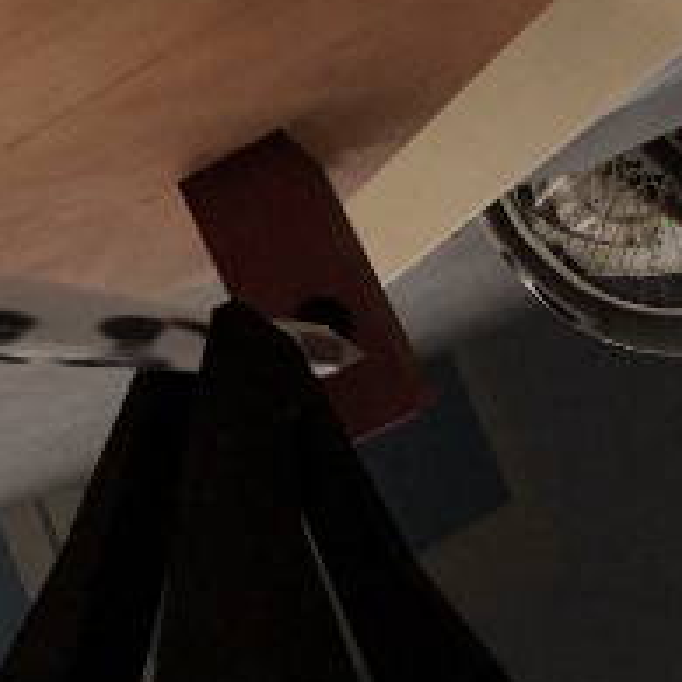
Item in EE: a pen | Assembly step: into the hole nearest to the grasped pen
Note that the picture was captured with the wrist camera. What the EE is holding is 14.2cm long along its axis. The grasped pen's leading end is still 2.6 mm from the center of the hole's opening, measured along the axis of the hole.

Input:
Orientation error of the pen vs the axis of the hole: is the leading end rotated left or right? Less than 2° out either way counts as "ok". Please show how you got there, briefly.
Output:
Leading end at (361, 355)
50 mm back along its center line: (196, 338)
If it were straight, that would be at (297, 353)
The difference has a component of 105.3 px left
At about 8.04 px/mm, that's 105.3 / 8.04 = 13.1 mm
Its rear end leans asin(13.1 / 50) = 15° that way, so its leading end points right
Answer: Right
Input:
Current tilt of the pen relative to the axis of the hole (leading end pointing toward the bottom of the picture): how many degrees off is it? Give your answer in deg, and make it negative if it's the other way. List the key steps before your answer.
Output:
Leading end at (361, 355)
50 mm back along its center line: (196, 338)
If it were straight, that would be at (297, 353)
The difference has a component of 14.7 px toward the top of the picture
At about 8.33 px/mm, that's 14.7 / 8.33 = 1.8 mm
Its rear end leans asin(1.8 / 50) = 2° that way, so its leading end points toward the bottom of the picture
Answer: +2
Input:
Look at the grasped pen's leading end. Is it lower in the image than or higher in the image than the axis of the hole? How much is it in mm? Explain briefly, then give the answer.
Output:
Leading end at (361, 355), hole at (321, 326)
Gap along the axis ≈ 2.6 mm
Pushed straight in, it lands at (364, 355)
Its miss has a component of 29.2 px toward the bottom of the picture
Scale that way ≈ 5.88 px/mm
Offset = 29.2 / 5.88 = 5.0 mm
Answer: 5.0 mm lower
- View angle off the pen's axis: 24°
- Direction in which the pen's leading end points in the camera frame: [0.43, 0.13, 0.89]
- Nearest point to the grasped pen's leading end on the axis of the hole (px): (318, 326)
